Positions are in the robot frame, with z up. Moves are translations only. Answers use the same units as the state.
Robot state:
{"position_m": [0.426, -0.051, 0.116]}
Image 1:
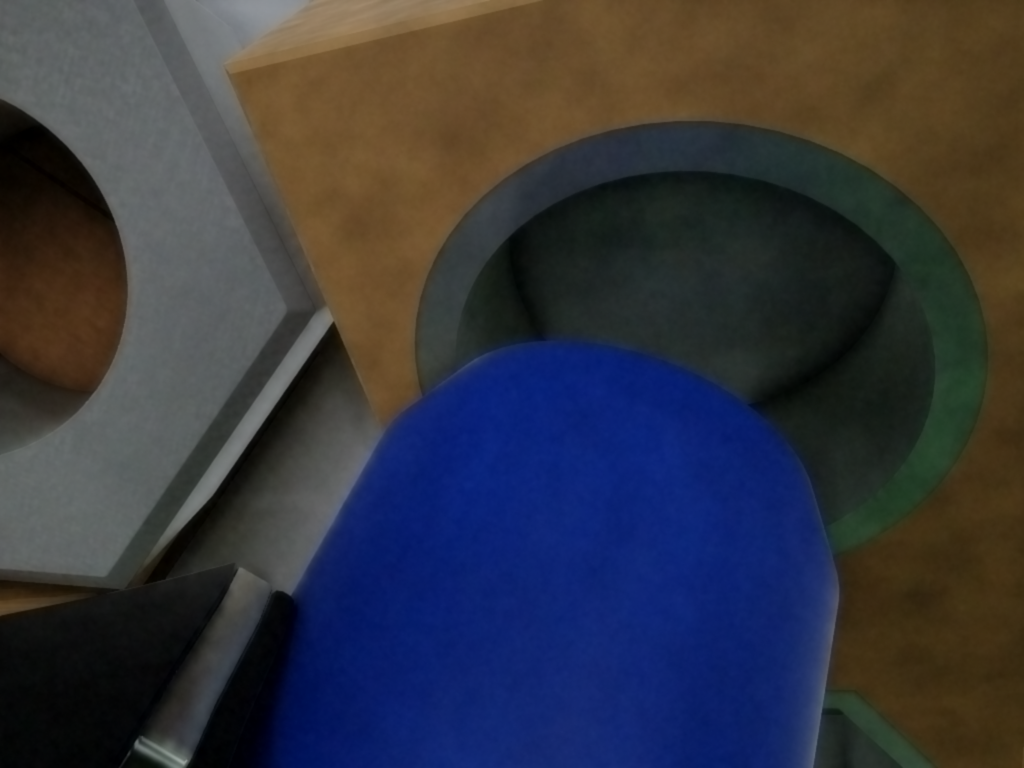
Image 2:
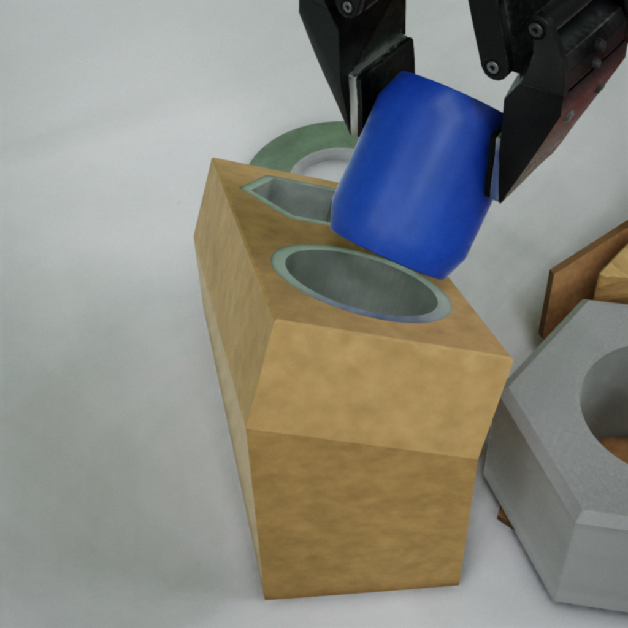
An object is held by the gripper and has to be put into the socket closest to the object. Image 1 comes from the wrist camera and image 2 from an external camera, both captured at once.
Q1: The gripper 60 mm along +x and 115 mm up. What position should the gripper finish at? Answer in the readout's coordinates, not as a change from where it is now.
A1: [0.486, -0.051, 0.231]
